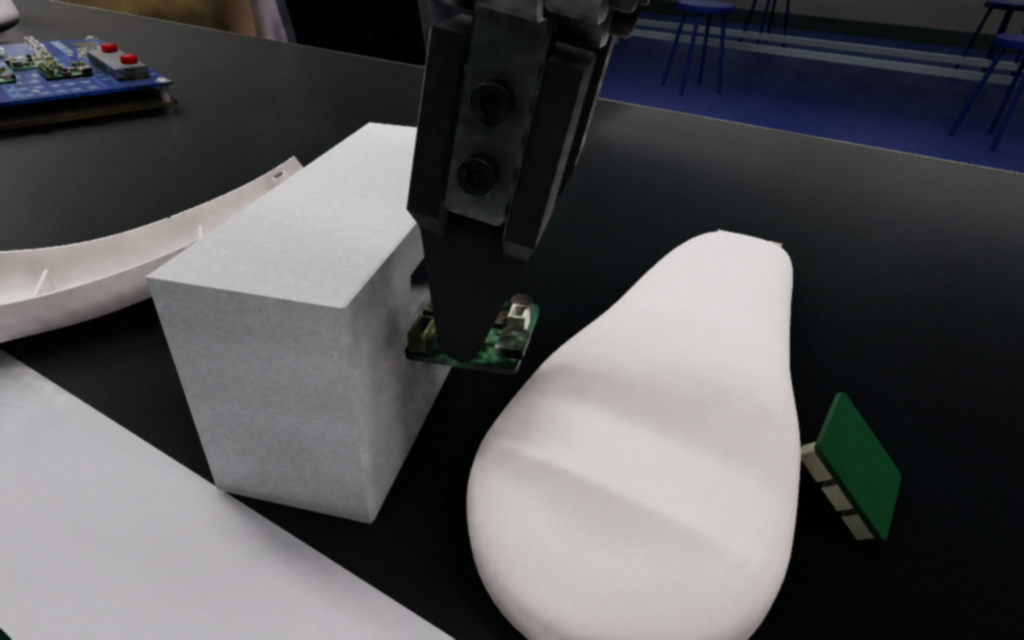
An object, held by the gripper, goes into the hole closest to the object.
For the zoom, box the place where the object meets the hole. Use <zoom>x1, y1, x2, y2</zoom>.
<zoom>310, 220, 650, 560</zoom>
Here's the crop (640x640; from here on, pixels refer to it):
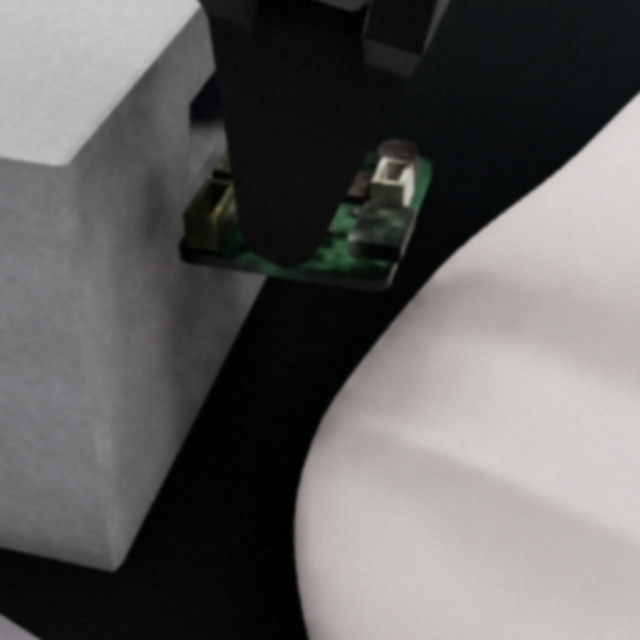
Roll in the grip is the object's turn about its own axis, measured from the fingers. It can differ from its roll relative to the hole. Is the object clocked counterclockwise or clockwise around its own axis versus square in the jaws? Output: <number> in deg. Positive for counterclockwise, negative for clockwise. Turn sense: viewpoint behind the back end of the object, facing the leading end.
1
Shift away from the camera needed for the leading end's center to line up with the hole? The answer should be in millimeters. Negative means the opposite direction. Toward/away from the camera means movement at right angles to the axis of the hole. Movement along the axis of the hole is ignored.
11
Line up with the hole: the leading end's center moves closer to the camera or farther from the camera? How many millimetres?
Farther, 11 mm
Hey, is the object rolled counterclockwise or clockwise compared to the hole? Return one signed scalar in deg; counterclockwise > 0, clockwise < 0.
0
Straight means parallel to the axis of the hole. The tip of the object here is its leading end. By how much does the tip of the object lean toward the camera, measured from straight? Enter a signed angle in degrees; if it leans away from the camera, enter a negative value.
-2°
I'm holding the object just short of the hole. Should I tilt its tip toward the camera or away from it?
Toward the camera.
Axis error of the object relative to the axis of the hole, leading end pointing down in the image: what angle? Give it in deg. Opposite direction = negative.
1
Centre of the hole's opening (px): (229, 88)
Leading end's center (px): (213, 178)
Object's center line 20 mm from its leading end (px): (385, 202)
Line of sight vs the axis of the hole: 72°
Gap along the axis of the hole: 3 mm
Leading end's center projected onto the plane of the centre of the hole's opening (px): (187, 174)
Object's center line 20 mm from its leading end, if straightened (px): (386, 206)
